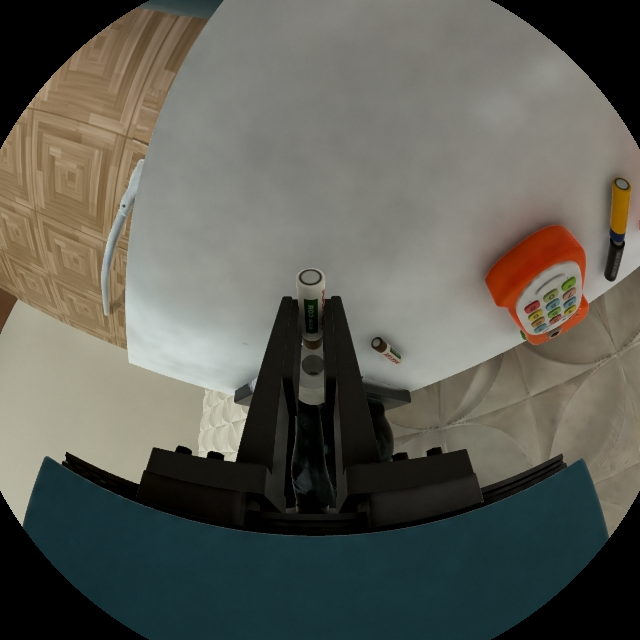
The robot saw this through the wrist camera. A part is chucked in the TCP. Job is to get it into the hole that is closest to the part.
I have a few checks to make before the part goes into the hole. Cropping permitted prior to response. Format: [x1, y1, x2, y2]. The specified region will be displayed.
[250, 270, 380, 400]
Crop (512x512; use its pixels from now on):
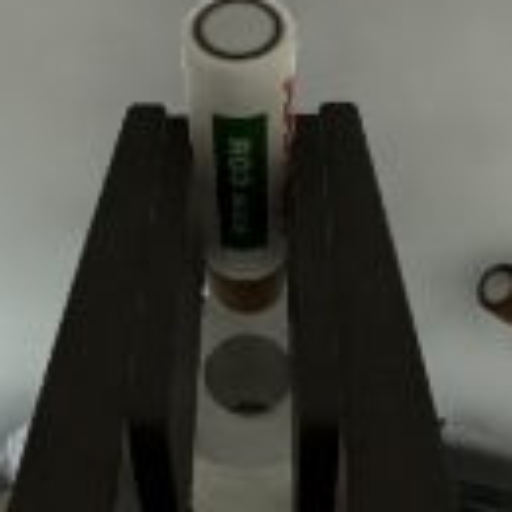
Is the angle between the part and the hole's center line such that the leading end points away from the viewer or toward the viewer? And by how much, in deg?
1 deg toward
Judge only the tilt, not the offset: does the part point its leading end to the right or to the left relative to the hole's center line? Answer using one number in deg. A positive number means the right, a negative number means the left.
0
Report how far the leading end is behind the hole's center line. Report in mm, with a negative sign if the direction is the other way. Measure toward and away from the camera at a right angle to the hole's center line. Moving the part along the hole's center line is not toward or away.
0.1
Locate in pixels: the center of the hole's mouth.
(248, 373)
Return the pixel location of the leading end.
(247, 286)
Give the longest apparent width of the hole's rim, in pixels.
90
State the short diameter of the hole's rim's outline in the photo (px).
81
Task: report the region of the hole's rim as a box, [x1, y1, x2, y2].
[203, 333, 293, 415]
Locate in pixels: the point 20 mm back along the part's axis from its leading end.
(243, 191)
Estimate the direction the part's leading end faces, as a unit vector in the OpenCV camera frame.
[-0.01, 0.58, 0.81]
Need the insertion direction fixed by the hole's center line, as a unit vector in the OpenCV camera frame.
[-0.01, 0.56, 0.83]
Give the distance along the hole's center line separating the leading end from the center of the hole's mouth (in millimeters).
26.4
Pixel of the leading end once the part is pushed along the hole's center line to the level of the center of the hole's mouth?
(249, 373)
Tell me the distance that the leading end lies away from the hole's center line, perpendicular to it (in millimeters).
0.2
